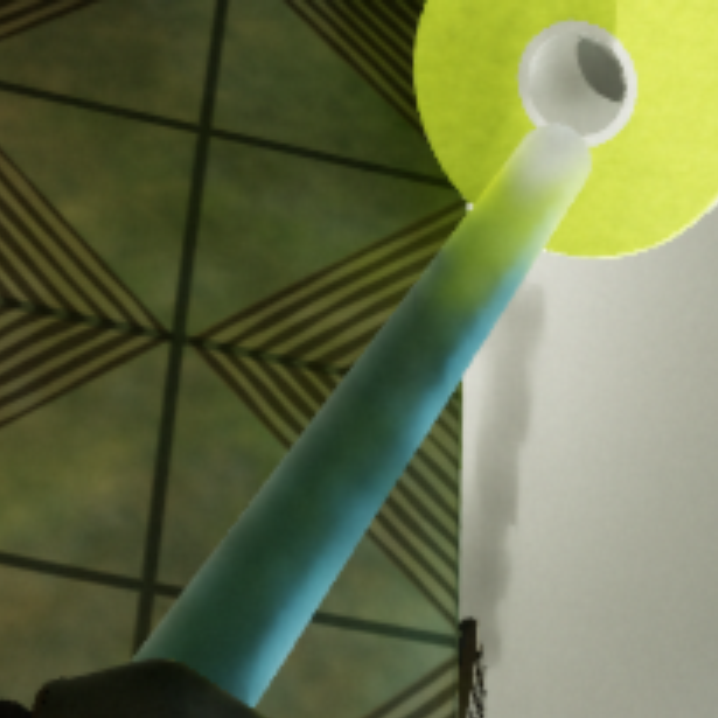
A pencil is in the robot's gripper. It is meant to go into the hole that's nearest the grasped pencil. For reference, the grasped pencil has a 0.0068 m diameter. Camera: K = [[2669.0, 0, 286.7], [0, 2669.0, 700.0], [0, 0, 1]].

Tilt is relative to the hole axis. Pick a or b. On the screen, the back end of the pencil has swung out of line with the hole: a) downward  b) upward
b
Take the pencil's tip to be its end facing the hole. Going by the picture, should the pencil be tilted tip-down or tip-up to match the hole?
tip-up
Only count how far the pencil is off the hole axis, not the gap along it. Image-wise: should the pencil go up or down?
Up
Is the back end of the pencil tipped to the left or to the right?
right
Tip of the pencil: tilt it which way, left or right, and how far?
12° to the right
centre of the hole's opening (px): [576, 84]
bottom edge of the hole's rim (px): [574, 136]
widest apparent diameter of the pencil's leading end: 75 px
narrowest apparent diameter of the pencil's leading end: 73 px
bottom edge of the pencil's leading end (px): [554, 194]
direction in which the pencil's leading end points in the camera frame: [0.26, -0.42, 0.87]
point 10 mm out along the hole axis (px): [535, 112]
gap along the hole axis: 5.2 mm
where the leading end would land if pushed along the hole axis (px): [577, 142]
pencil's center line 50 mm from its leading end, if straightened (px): [310, 333]
